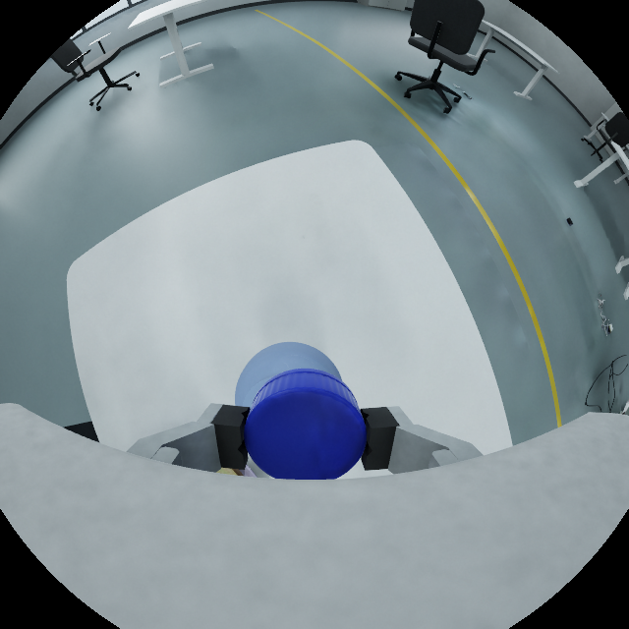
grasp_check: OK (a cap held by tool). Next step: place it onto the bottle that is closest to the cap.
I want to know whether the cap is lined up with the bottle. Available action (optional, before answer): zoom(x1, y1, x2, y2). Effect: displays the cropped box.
zoom(210, 310, 410, 510)
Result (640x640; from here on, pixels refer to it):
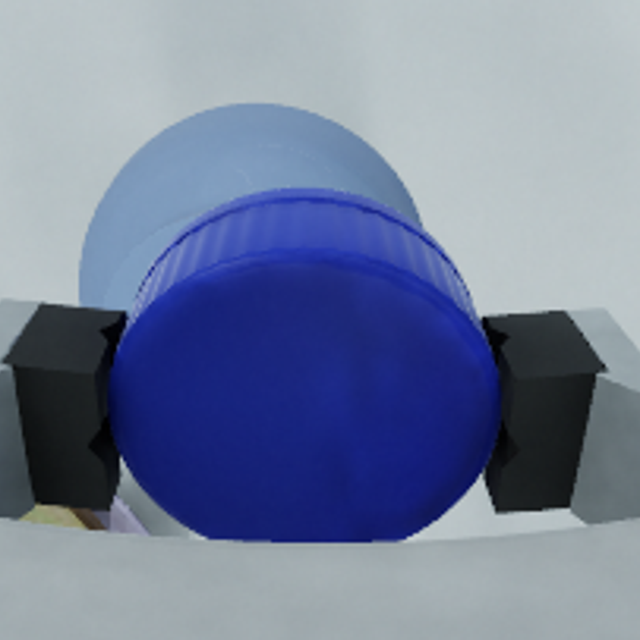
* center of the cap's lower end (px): [303, 344]
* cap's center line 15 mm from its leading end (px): [303, 413]
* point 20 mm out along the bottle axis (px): [220, 384]
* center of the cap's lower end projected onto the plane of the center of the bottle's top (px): [302, 332]
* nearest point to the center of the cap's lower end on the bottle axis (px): [229, 357]
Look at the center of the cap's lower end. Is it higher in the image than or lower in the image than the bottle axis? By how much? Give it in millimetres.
higher, 1.6 mm
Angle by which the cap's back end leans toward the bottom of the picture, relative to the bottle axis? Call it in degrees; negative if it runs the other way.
16
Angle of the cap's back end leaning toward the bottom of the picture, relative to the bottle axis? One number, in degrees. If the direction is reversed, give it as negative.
16
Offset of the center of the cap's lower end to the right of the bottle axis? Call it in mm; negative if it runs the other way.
8.7
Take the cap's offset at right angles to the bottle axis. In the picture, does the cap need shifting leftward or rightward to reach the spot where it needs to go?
It needs shifting leftward.
